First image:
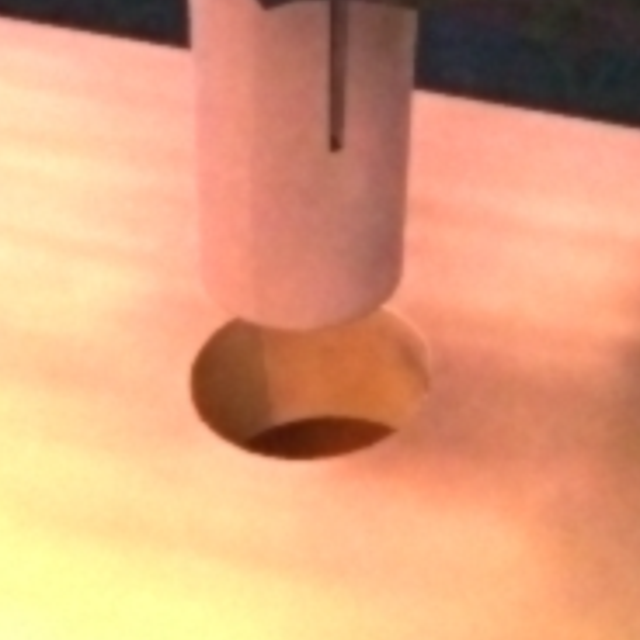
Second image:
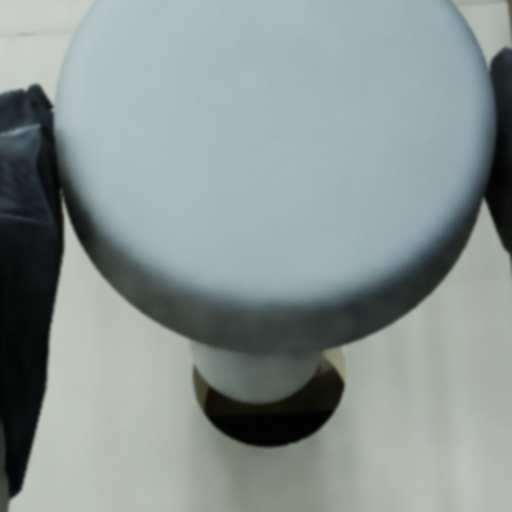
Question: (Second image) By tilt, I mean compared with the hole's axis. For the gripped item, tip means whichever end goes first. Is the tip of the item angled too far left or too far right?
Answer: Too far left

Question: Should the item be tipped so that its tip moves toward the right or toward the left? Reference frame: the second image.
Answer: Its tip should move toward the right.

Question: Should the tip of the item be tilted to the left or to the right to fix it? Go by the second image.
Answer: The tip should be tilted to the right.

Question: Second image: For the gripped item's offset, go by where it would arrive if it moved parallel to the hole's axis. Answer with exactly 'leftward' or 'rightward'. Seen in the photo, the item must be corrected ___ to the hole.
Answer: rightward

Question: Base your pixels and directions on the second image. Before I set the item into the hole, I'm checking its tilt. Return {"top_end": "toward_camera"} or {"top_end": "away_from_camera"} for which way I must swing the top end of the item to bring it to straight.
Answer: {"top_end": "away_from_camera"}
